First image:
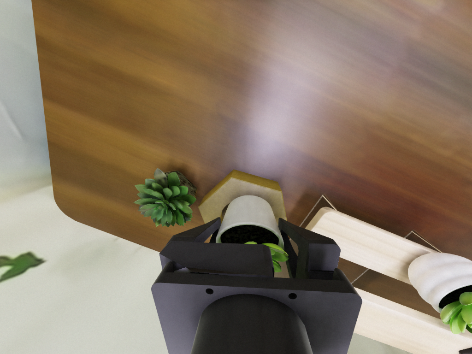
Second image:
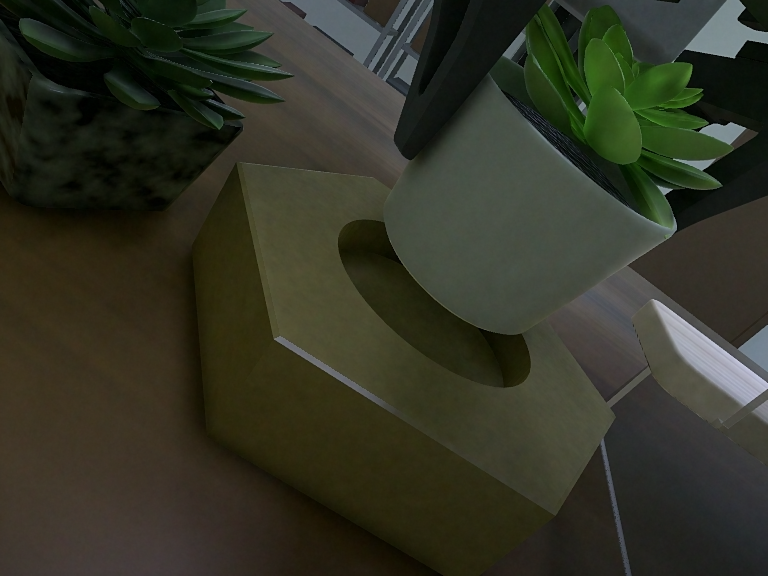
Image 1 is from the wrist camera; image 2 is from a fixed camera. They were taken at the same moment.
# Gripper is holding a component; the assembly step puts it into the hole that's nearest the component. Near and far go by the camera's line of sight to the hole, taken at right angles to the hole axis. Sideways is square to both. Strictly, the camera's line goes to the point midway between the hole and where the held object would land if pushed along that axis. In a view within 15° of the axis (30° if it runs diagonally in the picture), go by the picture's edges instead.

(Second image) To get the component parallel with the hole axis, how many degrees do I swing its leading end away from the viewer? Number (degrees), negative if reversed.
-6
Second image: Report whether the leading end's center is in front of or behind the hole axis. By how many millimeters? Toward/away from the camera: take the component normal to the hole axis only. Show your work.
The second image: leading end at (458, 261), hole at (438, 295)
The first image: leading end at (249, 212), hole at (243, 220)
Let g be the gap along the axis, d the offset away from the second image's camera, and s the offset to the right in the second image
s ≈ -1.9 mm
In the second image it looks 12.3 mm out along the axis: 0.92 g + 0.39 d = 12.3
In the first image it looks -10.6 mm out along the axis: 0.62 g - 0.7 d + 0.35 s = -10.6
Solving: g = 5.3 mm, d = 18.9 mm
Final answer: behind, 18.9 mm
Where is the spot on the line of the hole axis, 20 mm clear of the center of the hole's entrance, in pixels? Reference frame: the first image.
(243, 230)
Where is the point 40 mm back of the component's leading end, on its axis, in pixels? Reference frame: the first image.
(249, 238)
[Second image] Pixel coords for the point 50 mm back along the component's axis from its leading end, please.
(576, 137)
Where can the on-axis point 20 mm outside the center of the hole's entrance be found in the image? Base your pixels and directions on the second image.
(481, 243)
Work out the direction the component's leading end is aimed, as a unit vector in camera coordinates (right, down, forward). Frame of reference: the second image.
[-0.56, 0.63, 0.54]
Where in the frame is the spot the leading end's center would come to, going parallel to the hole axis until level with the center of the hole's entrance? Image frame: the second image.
(448, 273)
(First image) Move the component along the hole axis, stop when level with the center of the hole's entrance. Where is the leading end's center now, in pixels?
(249, 210)
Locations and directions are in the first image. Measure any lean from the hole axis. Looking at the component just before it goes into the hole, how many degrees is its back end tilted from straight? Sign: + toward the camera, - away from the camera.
-8°
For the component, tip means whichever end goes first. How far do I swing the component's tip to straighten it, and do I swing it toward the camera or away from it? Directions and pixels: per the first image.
8°, away from the camera
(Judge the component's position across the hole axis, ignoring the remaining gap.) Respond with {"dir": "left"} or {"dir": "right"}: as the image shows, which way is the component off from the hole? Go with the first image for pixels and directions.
{"dir": "right"}
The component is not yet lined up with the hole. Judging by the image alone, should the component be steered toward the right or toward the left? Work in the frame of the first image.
Toward the left
